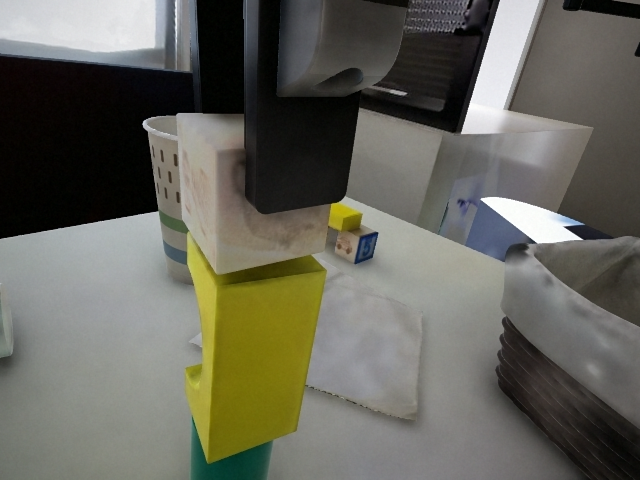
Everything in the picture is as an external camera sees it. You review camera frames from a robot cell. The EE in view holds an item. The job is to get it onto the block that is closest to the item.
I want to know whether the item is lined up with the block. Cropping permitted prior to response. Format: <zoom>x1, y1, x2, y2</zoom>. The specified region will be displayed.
<zoom>80, 120, 350, 390</zoom>
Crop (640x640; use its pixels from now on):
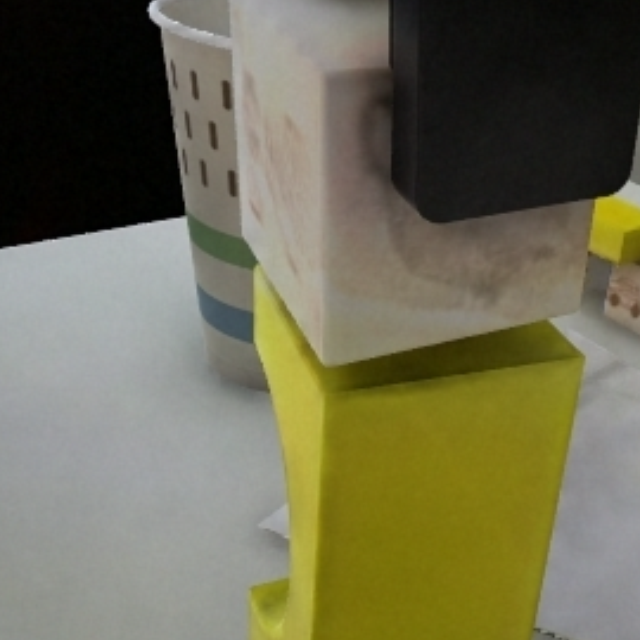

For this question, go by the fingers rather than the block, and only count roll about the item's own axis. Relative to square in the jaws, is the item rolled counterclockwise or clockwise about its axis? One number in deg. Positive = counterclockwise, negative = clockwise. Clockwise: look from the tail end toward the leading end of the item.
0

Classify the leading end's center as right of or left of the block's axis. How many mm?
left, 1.3 mm

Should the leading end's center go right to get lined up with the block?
yes

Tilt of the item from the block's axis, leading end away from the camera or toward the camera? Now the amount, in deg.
away, 5°

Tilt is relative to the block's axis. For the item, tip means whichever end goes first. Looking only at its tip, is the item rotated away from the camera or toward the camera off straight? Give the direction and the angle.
Away from the camera, 5°

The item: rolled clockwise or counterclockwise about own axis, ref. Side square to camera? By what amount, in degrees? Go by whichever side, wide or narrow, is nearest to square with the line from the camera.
counterclockwise, 24°

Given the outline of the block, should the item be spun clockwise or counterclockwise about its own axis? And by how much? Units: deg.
clockwise, 3°

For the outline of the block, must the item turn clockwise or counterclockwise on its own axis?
clockwise

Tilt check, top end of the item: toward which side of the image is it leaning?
Left

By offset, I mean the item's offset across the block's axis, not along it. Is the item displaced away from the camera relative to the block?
No
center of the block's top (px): (415, 308)
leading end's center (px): (406, 274)
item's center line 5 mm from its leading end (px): (408, 234)
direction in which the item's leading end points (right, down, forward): [-0.12, 0.86, 0.49]
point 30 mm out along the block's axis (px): (441, 44)
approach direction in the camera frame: [-0.16, 0.90, 0.41]

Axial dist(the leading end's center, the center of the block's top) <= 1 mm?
no
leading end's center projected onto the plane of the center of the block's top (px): (402, 311)
